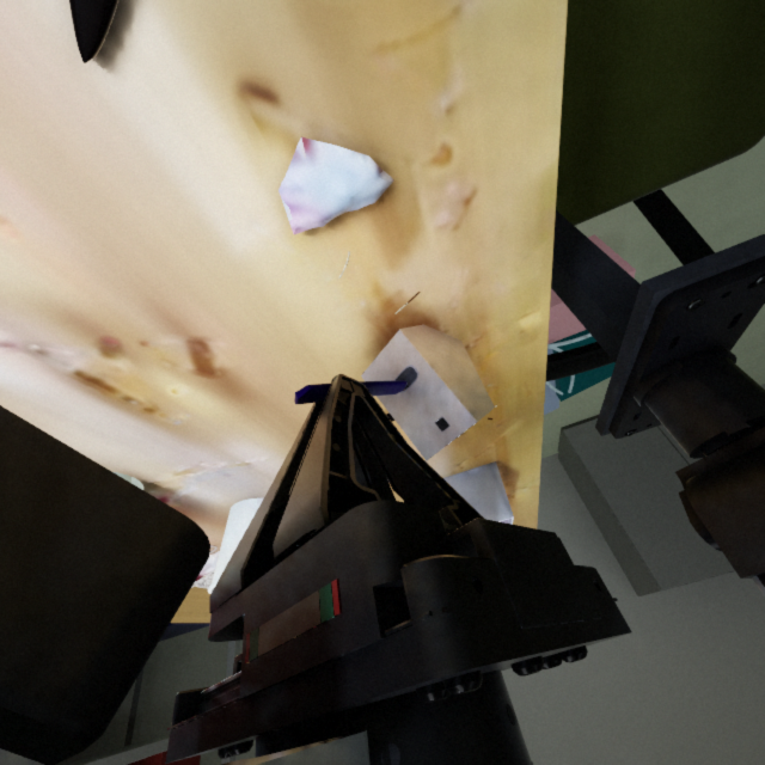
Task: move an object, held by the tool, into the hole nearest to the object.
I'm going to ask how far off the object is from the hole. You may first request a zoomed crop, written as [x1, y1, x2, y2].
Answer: [330, 350, 450, 470]
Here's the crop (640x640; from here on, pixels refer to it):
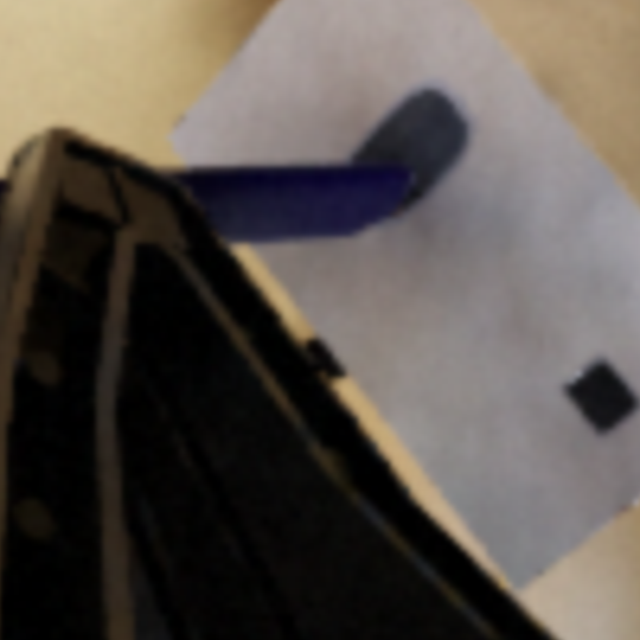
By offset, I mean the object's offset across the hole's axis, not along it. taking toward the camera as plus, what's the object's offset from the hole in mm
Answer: -4 mm
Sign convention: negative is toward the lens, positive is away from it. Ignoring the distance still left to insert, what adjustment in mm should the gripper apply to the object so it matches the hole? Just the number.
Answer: -4
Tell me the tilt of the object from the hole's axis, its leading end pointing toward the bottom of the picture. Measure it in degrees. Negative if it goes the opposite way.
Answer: 10
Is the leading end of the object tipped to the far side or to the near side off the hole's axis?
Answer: far side
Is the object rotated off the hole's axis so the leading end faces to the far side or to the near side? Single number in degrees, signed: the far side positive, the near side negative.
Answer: 6
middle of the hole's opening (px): (406, 155)
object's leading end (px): (391, 198)
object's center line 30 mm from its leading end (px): (225, 209)
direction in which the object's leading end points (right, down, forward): [0.56, -0.02, 0.83]
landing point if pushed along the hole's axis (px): (392, 197)
